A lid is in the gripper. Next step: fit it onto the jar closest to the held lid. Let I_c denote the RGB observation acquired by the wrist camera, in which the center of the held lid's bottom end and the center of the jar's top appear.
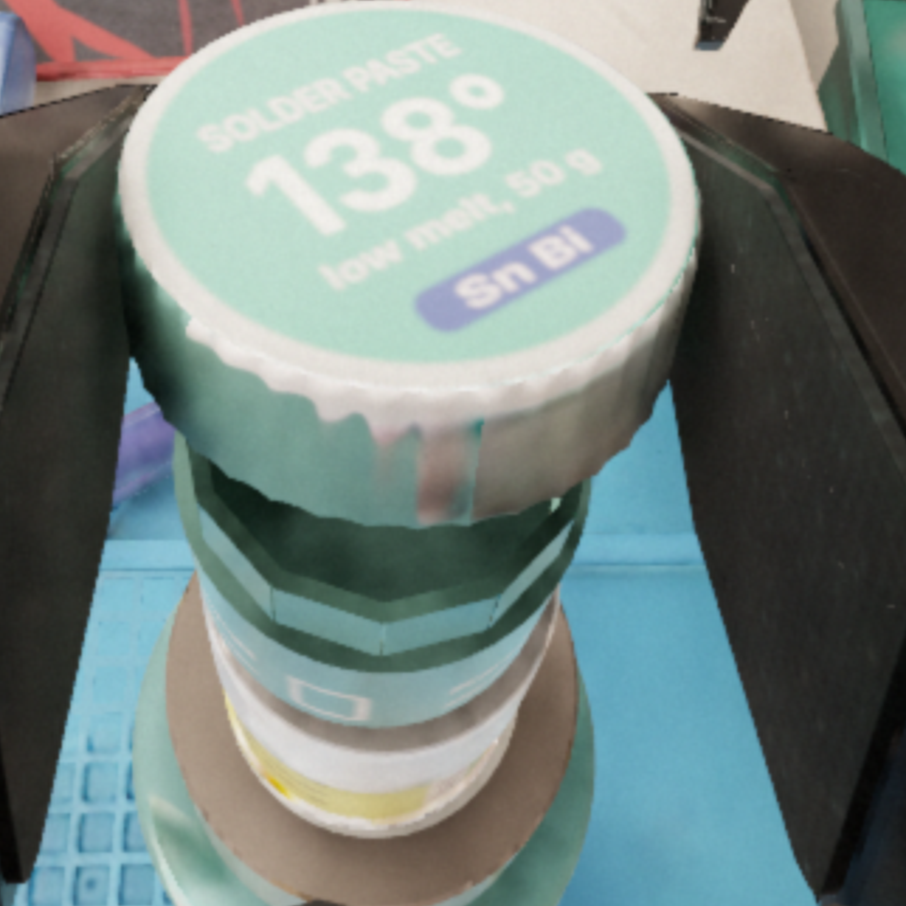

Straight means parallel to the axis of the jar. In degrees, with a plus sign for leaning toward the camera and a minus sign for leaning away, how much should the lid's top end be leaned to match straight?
+15°

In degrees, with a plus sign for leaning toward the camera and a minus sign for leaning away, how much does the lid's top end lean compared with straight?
-15°
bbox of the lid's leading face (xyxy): [124, 117, 674, 530]
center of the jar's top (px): (387, 403)
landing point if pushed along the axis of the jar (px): (388, 382)
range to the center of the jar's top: 10.9 cm
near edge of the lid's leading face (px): (371, 530)
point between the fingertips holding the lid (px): (394, 115)
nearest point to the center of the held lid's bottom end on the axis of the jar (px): (396, 312)

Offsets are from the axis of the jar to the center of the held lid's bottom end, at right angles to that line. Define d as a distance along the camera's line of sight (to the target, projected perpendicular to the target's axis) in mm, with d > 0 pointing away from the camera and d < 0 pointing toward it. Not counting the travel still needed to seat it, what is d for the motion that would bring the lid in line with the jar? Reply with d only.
-1.7

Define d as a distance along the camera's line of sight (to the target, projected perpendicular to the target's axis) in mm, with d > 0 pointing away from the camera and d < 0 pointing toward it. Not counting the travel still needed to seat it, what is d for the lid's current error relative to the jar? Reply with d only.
1.7
